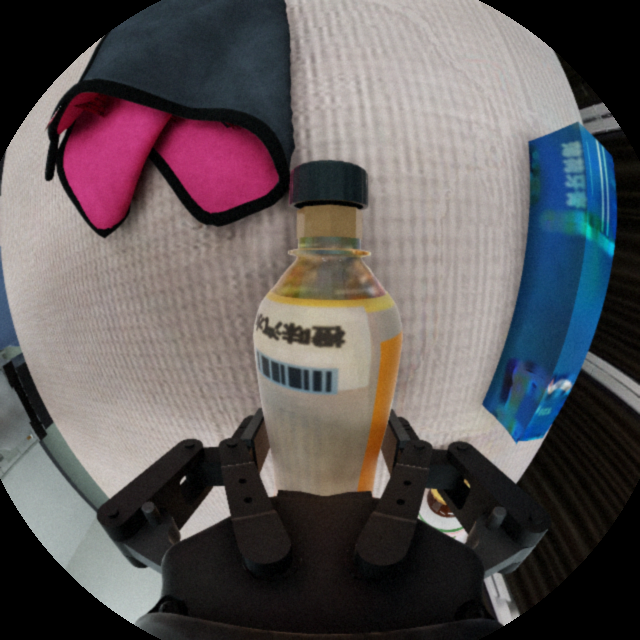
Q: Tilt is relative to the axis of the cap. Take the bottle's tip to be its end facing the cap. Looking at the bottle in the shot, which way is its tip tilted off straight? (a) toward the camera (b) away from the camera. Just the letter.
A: b
